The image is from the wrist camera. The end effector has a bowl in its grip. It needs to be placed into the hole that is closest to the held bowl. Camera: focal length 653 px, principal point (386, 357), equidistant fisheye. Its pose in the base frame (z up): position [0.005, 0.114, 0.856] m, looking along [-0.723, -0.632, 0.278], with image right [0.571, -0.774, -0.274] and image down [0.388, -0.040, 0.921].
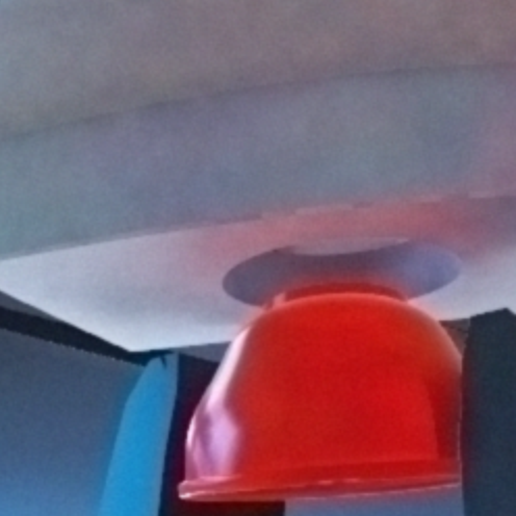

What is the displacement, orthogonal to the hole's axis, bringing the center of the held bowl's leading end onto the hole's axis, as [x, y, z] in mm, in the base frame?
[-3.9, -5.2, 2.6]
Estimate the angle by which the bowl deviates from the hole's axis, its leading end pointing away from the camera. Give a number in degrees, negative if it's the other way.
+4
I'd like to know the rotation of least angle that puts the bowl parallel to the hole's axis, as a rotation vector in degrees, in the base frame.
[2, -3, -1]
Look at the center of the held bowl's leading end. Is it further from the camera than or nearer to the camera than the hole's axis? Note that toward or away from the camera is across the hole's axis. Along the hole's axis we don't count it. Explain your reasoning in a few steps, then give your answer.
Leading end at (335, 308), hole at (342, 280)
Gap along the axis ≈ 6.4 mm
Pushed straight in, it lands at (332, 268)
Its miss has a component of 13.1 px nearer to the camera
Scale that way ≈ 1.92 px/mm
Offset = 13.1 / 1.92 = 6.8 mm
Answer: Nearer
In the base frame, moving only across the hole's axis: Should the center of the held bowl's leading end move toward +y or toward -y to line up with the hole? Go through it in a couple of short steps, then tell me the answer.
Move to the right ≈ 1.5 mm, along [0.49, -0.81, -0.33]
Move further from the camera ≈ 6.8 mm, along [-0.67, -0.59, 0.45]
y: 1.5 × -0.81 + 6.8 × -0.59 = -5.2 mm
Answer: -y
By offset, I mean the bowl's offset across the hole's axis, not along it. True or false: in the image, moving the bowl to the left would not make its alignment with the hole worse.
False
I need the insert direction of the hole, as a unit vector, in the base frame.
[-0.56, 0.00, -0.83]
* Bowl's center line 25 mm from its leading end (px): (347, 477)
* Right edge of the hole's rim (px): (461, 272)
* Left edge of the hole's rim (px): (224, 290)
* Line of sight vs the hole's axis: 73 degrees
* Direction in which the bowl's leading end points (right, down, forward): [-0.08, -0.97, 0.24]
